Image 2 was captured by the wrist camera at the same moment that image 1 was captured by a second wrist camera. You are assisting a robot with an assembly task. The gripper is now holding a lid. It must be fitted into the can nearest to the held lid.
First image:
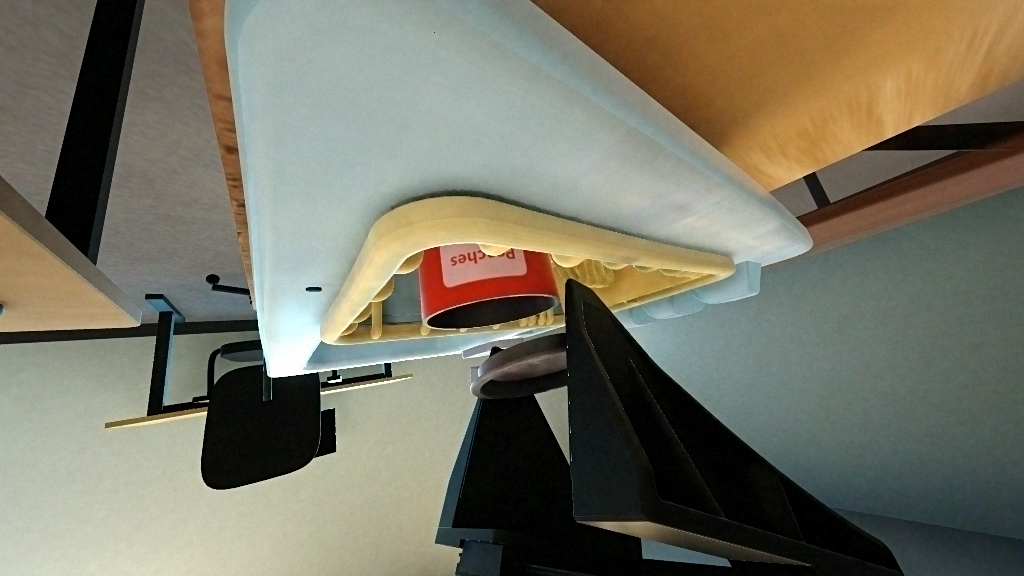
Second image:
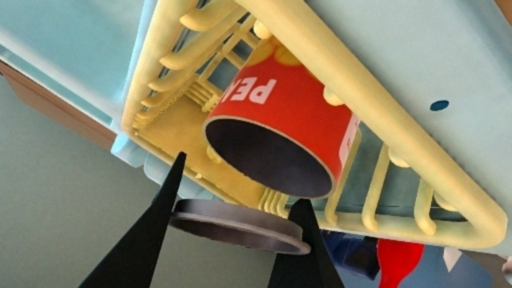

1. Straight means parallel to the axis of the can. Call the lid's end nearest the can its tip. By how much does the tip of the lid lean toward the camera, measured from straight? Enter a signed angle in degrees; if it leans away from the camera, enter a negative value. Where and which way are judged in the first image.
-15°
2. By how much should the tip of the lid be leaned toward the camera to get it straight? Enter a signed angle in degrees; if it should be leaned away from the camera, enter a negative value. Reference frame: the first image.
15°
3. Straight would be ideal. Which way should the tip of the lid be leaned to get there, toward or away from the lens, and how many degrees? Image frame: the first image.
Toward the lens, 15°
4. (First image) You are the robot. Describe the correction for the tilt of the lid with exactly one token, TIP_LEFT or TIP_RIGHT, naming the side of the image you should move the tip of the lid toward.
TIP_RIGHT
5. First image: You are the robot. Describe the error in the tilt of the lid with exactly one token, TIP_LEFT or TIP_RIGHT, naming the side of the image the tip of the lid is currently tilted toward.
TIP_LEFT
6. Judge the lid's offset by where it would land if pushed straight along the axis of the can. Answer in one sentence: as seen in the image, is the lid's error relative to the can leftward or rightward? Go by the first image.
Its error is rightward.
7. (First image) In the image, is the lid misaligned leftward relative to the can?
No
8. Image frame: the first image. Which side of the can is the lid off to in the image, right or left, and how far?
Right, 17.9 mm
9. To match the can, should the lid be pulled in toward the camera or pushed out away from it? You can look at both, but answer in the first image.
Pulled in
